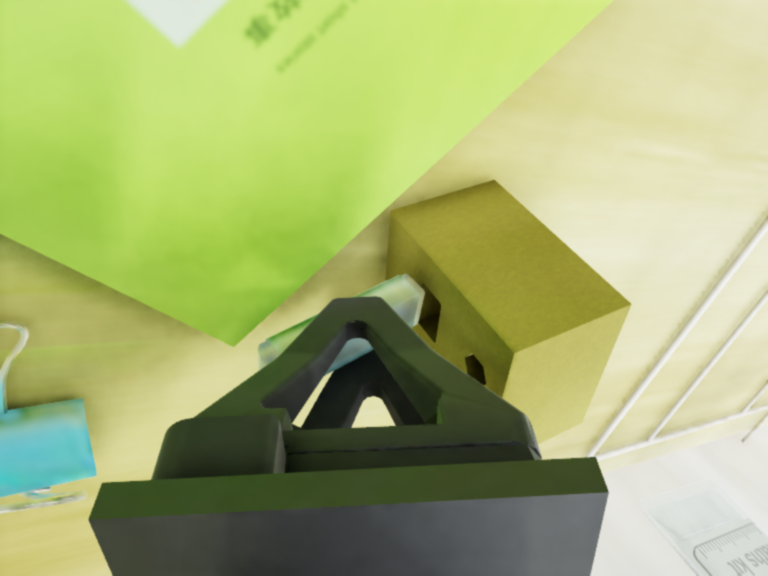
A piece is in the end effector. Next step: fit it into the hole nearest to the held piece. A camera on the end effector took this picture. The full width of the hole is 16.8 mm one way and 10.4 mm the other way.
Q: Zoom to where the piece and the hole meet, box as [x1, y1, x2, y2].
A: [340, 210, 510, 380]
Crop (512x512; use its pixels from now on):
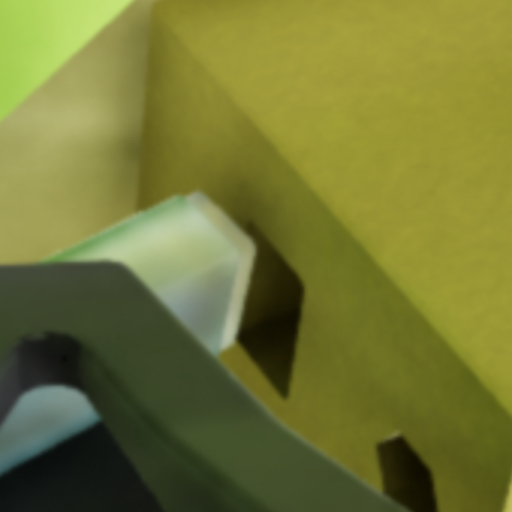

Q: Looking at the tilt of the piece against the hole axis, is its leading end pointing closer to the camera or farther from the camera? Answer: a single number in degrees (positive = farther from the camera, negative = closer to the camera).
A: 6.5

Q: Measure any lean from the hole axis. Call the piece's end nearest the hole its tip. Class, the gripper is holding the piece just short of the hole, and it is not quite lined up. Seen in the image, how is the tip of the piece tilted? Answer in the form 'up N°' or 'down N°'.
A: up 6.4°

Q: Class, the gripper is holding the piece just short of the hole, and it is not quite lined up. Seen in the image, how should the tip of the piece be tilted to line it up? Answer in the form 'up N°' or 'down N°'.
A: down 6.4°

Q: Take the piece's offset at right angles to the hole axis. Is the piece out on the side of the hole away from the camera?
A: Yes

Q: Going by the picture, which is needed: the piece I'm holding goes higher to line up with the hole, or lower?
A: lower

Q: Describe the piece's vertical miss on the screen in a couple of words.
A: Too far up

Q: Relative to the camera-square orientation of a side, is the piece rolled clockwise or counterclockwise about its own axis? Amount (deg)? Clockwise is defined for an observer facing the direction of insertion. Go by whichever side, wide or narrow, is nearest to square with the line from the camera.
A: 32.5° counterclockwise

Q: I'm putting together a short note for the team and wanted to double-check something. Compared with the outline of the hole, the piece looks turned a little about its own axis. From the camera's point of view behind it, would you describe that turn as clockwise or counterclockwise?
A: Clockwise

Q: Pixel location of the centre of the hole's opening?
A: (267, 311)

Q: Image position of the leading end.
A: (221, 265)

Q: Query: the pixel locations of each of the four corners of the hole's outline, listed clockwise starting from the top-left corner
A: (248, 215), (305, 284), (287, 404), (233, 335)

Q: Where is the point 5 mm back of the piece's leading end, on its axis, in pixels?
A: (181, 285)

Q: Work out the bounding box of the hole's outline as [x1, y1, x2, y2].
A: [233, 215, 305, 404]

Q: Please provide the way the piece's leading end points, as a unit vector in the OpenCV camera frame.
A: [0.79, -0.38, 0.49]

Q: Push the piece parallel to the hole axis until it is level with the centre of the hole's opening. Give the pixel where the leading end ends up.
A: (239, 259)

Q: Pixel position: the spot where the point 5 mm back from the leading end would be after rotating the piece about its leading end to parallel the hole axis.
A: (177, 281)
